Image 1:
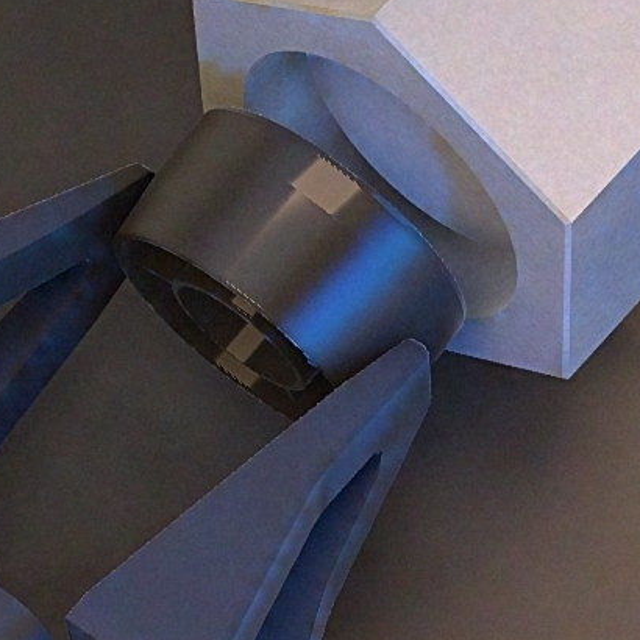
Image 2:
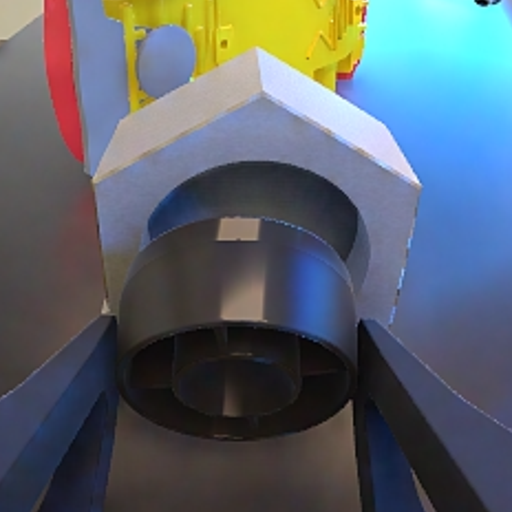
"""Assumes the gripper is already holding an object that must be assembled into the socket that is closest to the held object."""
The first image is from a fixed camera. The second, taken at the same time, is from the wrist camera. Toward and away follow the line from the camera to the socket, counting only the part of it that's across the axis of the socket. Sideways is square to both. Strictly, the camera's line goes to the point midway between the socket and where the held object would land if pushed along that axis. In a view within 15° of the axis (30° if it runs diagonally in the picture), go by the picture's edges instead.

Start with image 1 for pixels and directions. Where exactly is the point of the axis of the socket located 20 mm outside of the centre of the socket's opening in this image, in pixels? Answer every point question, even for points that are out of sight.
(288, 281)

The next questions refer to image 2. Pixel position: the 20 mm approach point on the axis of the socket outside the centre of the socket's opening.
(258, 330)

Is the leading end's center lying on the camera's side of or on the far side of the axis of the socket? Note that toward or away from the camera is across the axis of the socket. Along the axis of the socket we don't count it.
Far side

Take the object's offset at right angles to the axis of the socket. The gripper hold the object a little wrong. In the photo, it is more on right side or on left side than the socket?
Left side

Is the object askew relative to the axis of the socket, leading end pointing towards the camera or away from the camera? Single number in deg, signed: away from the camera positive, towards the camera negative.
-10.9

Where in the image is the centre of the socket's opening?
(255, 265)

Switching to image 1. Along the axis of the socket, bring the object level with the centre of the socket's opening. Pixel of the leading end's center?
(359, 192)

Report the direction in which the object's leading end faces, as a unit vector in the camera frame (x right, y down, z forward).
[0.62, -0.76, 0.21]

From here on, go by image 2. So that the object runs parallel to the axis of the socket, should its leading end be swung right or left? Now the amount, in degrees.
Left, 1.0°

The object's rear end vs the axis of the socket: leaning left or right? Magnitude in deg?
Left, 1.0°

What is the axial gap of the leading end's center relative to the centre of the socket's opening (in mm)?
5.1 mm

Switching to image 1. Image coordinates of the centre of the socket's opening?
(378, 186)

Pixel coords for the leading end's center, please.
(336, 215)

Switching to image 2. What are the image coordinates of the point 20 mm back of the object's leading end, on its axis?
(236, 378)

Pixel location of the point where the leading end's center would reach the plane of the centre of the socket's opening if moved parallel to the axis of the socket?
(237, 280)

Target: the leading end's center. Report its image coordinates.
(237, 296)
